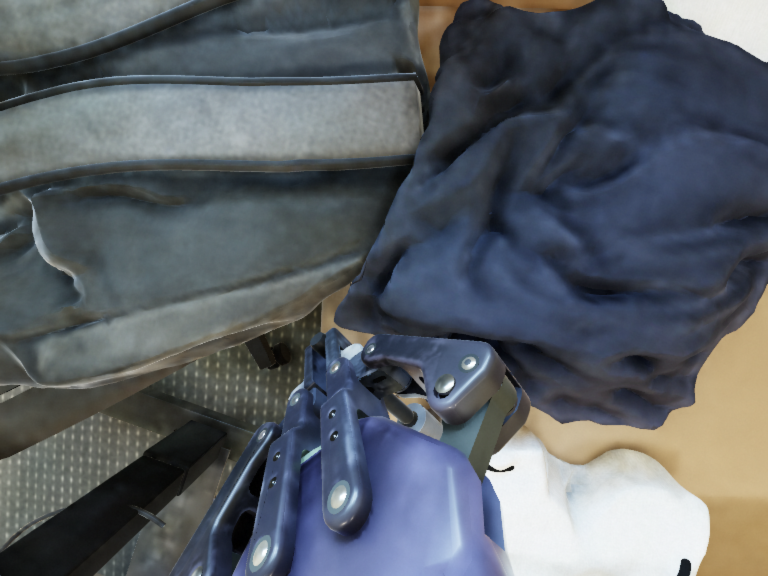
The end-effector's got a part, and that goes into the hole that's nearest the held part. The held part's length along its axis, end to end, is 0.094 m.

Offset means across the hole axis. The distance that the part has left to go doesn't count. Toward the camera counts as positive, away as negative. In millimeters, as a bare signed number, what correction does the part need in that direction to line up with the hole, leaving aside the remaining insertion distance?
-2.6
